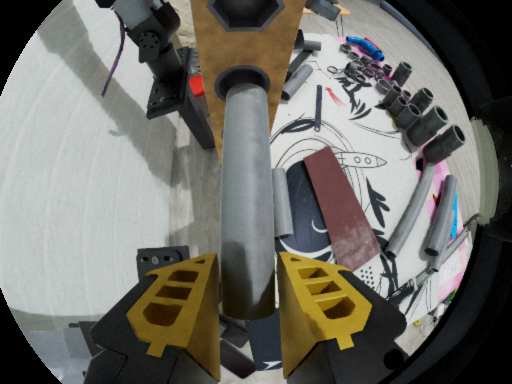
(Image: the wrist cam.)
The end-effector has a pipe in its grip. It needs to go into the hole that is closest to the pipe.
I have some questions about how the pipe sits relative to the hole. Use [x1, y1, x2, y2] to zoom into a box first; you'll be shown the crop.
[140, 0, 380, 240]
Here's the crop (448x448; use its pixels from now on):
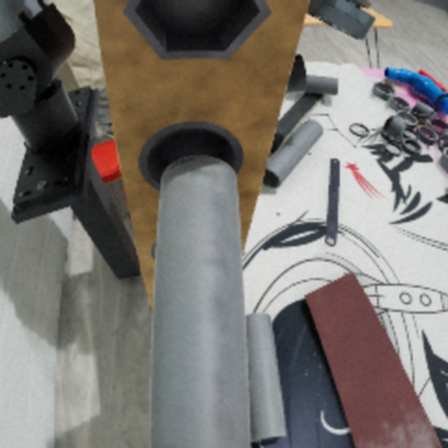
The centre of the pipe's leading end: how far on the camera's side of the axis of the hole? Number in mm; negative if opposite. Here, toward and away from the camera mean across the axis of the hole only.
-5.5
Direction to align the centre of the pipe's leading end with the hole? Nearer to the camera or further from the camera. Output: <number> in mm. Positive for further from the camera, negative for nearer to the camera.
-5.5
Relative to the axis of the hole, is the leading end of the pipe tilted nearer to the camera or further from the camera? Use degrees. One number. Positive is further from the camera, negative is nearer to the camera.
-2
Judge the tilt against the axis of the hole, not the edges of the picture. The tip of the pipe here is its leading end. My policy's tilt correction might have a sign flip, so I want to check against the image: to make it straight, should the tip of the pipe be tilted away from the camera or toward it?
The tip should be tilted away from the camera.
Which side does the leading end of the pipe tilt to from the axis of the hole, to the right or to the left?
Right
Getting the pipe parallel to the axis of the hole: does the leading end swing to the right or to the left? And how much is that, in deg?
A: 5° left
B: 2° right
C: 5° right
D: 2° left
A
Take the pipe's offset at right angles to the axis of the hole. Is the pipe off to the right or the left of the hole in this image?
The right
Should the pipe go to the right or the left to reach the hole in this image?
The left
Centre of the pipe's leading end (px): [199, 181]
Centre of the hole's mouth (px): [191, 162]
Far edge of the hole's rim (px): [194, 191]
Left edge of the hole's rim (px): [147, 168]
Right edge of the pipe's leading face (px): [236, 180]
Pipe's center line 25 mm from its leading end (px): [198, 238]
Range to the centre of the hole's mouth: 12.8 cm
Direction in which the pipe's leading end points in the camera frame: [-0.02, -0.97, 0.25]
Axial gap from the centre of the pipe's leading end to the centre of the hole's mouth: 4.8 mm
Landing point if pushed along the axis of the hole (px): [198, 172]
